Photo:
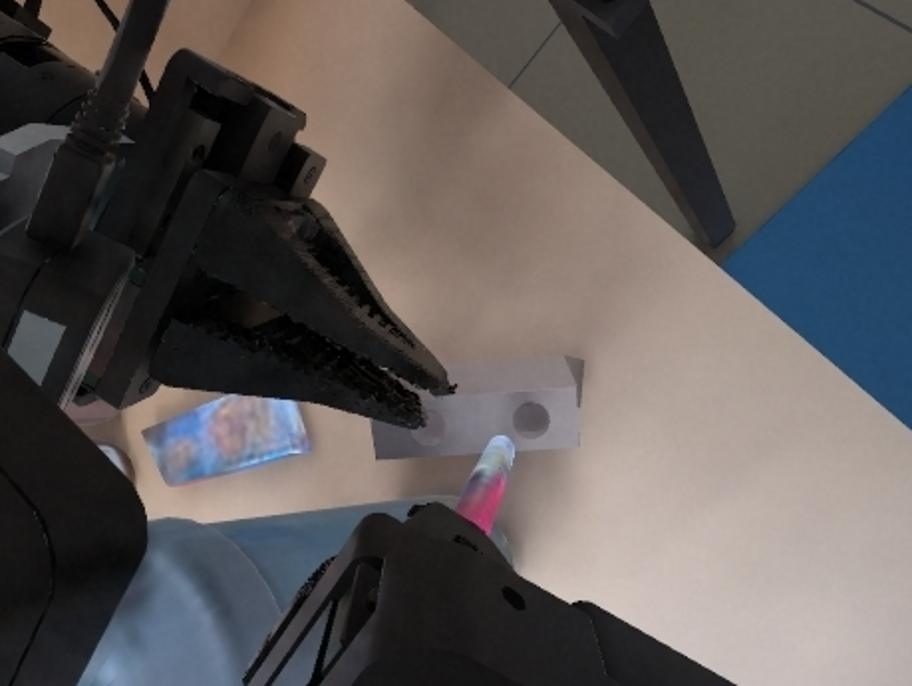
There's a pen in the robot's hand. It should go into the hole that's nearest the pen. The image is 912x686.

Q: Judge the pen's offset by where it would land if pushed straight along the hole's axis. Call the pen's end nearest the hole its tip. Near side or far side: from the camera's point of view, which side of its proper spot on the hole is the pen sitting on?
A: Far side
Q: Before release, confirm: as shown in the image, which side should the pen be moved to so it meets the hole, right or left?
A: Right
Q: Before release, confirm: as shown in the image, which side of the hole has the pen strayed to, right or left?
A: Left
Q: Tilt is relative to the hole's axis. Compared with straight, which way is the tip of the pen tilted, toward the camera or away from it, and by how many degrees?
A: Away from the camera, 8°
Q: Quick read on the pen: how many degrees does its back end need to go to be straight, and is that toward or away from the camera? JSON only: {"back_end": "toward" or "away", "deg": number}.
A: {"back_end": "away", "deg": 8}
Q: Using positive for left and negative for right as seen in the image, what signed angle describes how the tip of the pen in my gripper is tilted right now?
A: -8°
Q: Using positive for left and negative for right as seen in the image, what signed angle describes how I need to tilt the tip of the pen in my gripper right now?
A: 8°
